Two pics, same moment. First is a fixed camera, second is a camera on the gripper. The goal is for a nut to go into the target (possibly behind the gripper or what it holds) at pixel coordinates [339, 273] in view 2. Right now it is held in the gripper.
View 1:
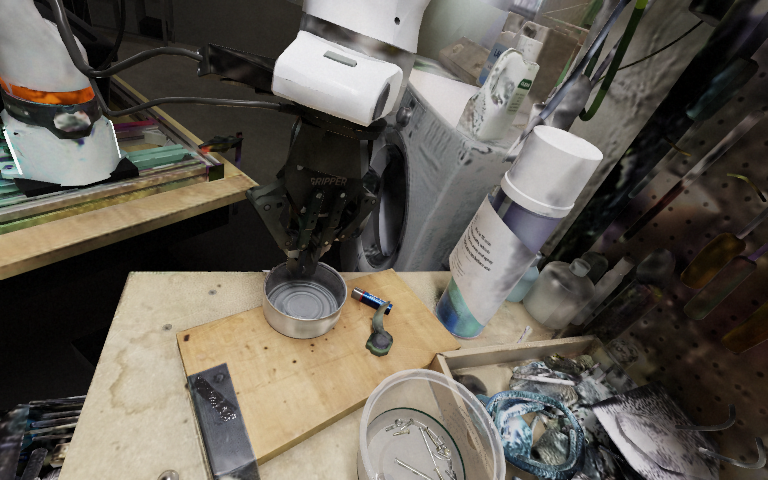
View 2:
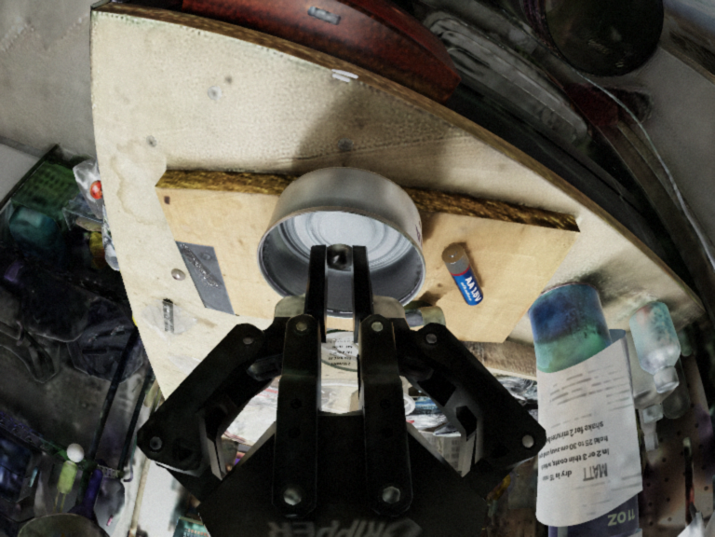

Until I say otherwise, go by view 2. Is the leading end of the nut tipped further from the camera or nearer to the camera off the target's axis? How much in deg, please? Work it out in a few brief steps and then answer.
Leading end at [339, 254]
10 mm back along its center line: [339, 271]
If it were straight, that would be at [336, 272]
The difference has a component of 0.5 px nearer to the camera
At about 1.41 px/mm, that's 0.5 / 1.41 = 0.4 mm
Its rear end leans asin(0.4 / 10) = 2° that way, so its leading end points further from the camera
Final answer: further, 2 degrees

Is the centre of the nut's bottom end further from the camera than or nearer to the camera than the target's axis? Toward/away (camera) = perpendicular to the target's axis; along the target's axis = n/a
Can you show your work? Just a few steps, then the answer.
View 2: leading end at [339, 254], target at [339, 273]
View 1: leading end at [298, 270], target at [306, 286]
Let g be the gap along the axis, d the offset away from view 2's camera, and s the offset to the right in view 2
s ≈ -1.5 mm
In view 2 it looks -8.4 mm out along the axis: 0.8 g + 0.6 d = -8.4
In view 1 it looks 16.2 mm out along the axis: 0.68 g - 0.64 d + 0.37 s = 16.2
Solving: g = 5.1 mm, d = -20.8 mm
Final answer: nearer
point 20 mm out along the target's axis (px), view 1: [309, 273]
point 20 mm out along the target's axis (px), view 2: [334, 307]
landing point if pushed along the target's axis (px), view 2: [340, 246]
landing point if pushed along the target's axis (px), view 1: [298, 273]
